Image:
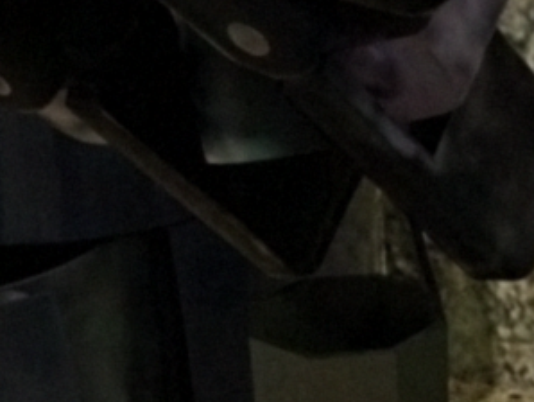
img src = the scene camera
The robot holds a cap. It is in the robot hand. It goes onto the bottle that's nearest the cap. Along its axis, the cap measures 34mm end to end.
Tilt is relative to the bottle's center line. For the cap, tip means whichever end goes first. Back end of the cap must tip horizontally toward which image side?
Right
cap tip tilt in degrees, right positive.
10
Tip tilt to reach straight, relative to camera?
12° away from the camera.
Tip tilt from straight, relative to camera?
12° toward the camera.
